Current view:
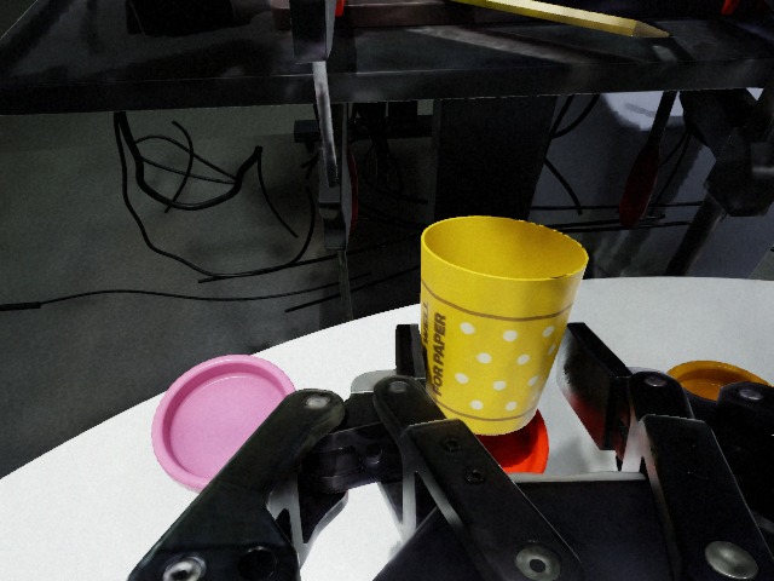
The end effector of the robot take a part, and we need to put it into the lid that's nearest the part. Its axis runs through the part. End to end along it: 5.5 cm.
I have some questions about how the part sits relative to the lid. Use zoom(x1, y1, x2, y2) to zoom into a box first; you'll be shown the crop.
zoom(240, 150, 670, 580)
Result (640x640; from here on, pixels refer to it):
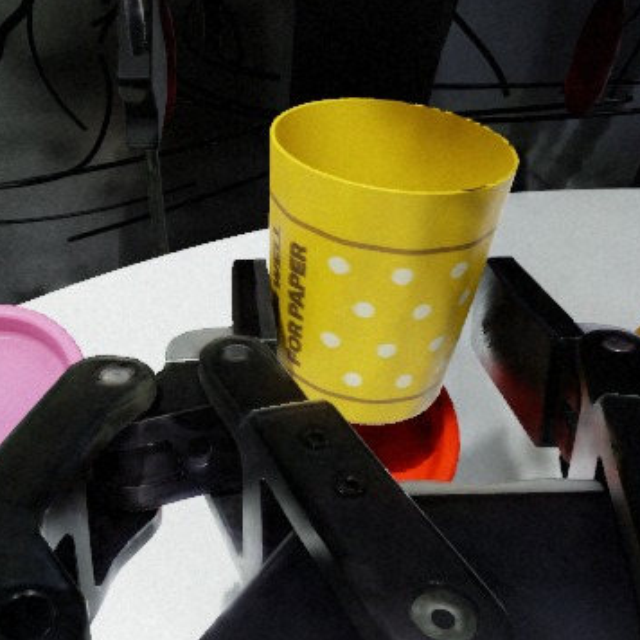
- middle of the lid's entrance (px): (346, 420)
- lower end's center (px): (354, 370)
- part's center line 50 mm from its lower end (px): (388, 164)
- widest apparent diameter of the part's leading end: 171 px
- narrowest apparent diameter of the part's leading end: 104 px
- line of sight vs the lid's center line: 27 degrees
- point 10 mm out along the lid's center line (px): (351, 400)
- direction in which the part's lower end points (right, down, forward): [-0.05, 0.89, 0.46]
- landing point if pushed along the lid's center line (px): (349, 391)
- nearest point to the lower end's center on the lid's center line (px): (351, 400)
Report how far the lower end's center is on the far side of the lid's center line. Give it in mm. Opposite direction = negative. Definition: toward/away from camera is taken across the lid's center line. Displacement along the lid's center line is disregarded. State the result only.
7
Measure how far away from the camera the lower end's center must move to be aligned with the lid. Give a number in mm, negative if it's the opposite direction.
-7
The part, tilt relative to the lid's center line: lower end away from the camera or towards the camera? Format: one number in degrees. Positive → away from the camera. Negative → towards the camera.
-22
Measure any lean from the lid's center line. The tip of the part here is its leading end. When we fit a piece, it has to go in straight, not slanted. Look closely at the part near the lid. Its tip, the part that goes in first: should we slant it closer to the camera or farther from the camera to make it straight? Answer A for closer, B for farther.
B
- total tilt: 22 degrees
